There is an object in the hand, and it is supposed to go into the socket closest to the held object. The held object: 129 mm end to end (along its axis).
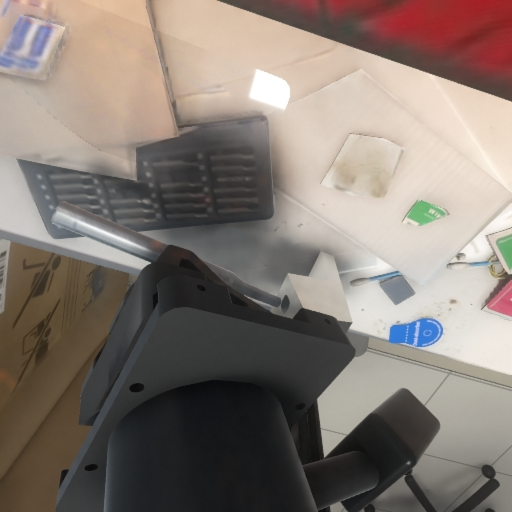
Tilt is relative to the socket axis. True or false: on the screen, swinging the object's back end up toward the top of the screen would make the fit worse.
True
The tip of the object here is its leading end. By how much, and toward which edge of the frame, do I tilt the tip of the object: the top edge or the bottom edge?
13° toward the top edge
